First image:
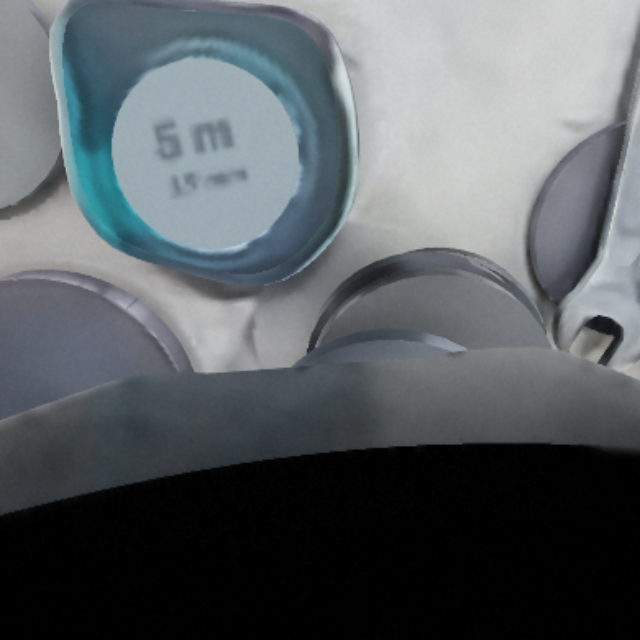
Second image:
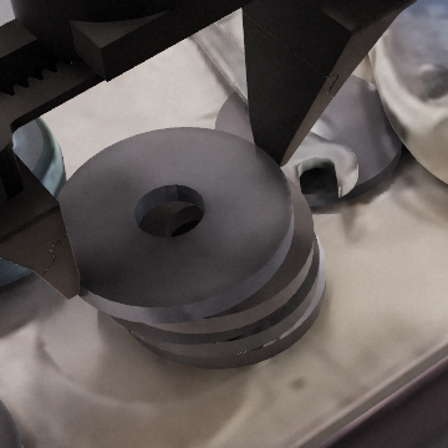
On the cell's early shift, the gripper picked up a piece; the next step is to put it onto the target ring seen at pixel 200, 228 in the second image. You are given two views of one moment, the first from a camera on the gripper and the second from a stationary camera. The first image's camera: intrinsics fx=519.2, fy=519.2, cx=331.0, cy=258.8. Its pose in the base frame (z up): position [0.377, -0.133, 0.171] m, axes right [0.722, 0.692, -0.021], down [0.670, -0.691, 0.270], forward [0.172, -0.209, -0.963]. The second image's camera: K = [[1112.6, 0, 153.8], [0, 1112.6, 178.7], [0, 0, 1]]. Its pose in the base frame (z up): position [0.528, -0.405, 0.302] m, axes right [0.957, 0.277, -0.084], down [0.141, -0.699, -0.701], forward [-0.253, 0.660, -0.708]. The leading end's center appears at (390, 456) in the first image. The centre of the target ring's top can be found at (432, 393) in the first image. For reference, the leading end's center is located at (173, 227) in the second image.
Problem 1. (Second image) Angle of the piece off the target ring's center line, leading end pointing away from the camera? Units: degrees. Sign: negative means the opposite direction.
-0.3
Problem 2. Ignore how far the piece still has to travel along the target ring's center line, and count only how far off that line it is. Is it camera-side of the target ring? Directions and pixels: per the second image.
Yes.
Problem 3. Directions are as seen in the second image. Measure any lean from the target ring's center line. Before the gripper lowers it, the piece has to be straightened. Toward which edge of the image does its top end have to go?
Right
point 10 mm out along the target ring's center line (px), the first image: (438, 411)
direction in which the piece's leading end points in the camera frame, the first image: [0.08, -0.24, 0.97]
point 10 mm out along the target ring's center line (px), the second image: (198, 207)
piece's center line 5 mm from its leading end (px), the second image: (170, 216)
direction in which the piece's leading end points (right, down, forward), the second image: [0.15, 0.70, 0.70]
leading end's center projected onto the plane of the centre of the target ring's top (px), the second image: (177, 263)
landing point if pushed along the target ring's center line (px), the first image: (385, 420)
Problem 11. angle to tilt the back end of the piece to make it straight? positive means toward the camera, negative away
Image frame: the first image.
-2.5°
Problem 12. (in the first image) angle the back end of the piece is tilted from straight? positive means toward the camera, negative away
+2.5°
